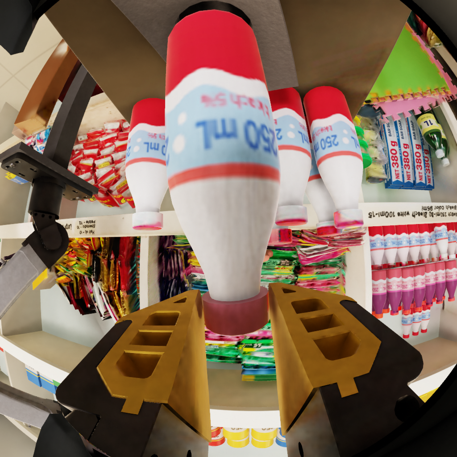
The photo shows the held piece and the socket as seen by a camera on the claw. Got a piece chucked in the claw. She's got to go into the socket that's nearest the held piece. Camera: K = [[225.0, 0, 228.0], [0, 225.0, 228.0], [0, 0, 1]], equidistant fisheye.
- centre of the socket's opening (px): (213, 34)
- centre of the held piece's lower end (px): (211, 39)
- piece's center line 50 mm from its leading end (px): (218, 113)
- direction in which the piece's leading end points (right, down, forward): [-0.09, -1.00, 0.01]
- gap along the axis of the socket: 1.3 cm
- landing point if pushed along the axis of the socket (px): (212, 29)

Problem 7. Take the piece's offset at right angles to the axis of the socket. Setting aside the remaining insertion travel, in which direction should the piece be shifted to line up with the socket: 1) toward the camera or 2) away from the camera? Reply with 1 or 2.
2

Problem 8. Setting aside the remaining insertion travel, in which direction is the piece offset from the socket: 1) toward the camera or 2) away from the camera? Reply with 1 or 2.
1

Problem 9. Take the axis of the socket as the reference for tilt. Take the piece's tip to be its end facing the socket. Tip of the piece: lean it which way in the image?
Right

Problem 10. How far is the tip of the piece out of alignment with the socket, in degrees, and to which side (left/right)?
6 degrees, left

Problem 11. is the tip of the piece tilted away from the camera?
no
